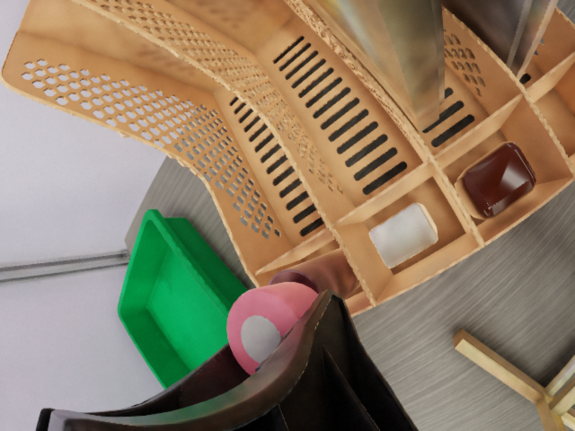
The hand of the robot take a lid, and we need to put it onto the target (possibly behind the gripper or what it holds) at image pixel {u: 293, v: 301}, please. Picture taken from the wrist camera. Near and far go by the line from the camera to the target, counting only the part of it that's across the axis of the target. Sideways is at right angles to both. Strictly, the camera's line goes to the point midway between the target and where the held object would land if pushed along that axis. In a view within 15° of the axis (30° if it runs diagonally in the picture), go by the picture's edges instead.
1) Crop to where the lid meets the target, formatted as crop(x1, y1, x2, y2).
crop(240, 210, 450, 420)
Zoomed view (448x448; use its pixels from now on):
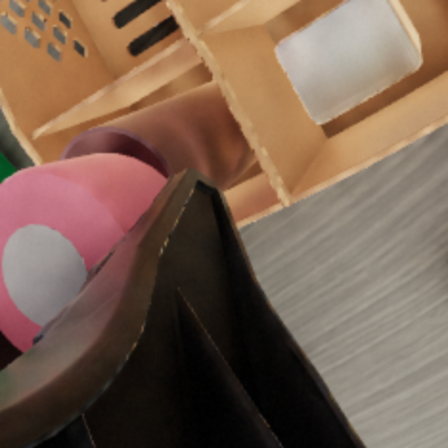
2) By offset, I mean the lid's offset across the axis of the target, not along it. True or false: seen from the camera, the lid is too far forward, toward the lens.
True
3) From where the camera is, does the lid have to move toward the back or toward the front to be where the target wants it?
back
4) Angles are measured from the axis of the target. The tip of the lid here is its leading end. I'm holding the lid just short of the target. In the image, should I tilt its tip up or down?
Up
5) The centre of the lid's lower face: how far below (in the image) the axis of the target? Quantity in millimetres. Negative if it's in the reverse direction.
11.1
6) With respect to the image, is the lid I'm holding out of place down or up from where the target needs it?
down
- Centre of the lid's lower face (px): [112, 247]
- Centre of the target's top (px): [113, 195]
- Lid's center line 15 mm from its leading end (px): [73, 264]
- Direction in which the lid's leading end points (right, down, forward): [0.55, 0.08, 0.83]
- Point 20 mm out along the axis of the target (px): [75, 217]
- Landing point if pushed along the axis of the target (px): [170, 203]
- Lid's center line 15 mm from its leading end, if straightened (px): [77, 272]
